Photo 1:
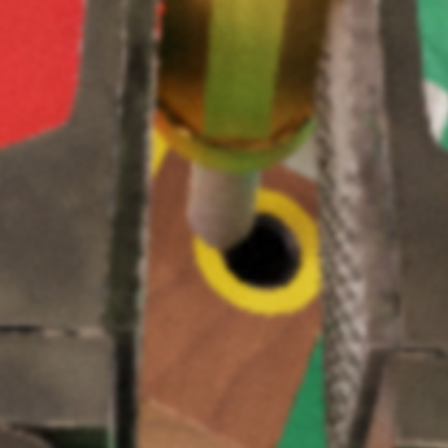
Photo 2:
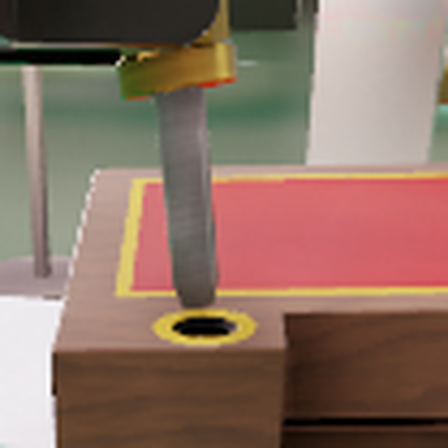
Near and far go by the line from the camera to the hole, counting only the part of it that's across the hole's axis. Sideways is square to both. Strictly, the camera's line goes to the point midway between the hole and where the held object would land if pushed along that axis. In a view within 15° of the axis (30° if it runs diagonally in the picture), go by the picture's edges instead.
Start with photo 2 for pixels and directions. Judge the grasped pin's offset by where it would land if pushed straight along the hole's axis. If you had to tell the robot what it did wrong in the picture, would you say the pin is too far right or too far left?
I'd say it's too far left.
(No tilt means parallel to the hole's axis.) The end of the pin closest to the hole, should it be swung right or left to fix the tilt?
It should be swung left.
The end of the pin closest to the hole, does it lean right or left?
It leans right.
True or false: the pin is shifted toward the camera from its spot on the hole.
False
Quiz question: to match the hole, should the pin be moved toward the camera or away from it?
Toward it
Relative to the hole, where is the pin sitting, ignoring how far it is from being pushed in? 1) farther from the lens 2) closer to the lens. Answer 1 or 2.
1
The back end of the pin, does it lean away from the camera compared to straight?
Yes
